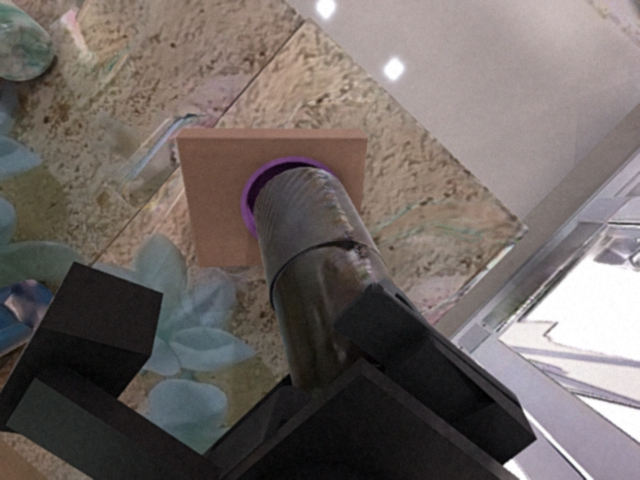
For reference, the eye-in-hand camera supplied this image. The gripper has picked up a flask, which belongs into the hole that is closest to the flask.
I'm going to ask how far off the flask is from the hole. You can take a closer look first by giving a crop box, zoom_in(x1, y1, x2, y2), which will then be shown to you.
zoom_in(150, 50, 500, 400)
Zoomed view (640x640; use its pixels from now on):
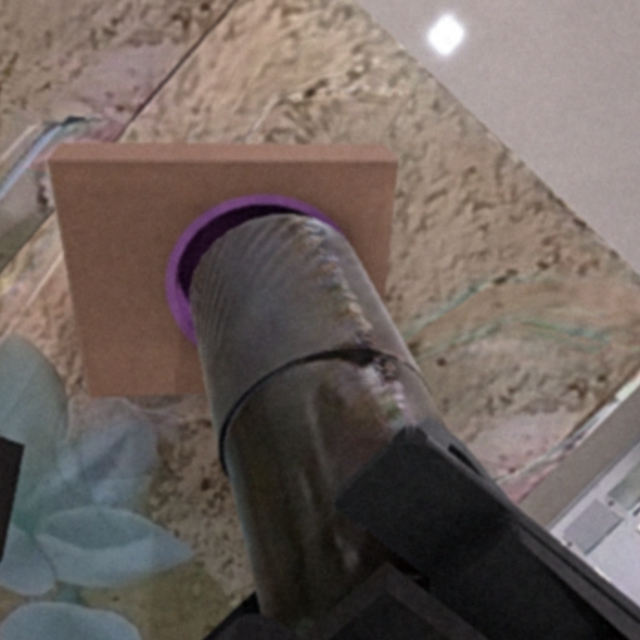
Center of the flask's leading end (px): (277, 293)
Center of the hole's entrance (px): (263, 287)
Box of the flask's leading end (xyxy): [189, 213, 360, 361]
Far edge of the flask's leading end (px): (285, 360)
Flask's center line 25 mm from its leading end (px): (288, 324)
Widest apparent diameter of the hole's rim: 174 px
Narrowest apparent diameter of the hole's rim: 155 px
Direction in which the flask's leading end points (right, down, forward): [-0.23, -0.59, 0.77]
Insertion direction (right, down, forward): [-0.12, -0.52, 0.85]
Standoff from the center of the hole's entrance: 8 mm
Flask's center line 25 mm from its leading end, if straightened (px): (281, 320)
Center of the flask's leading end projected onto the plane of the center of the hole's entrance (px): (276, 285)
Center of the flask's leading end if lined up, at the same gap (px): (264, 295)
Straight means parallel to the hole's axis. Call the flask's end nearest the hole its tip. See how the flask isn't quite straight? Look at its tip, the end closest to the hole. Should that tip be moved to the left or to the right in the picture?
Right
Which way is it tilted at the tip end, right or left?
left
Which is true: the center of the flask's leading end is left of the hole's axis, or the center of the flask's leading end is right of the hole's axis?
Right
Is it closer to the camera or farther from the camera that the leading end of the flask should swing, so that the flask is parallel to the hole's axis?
Farther
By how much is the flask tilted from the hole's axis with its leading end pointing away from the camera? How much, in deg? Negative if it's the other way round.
-7
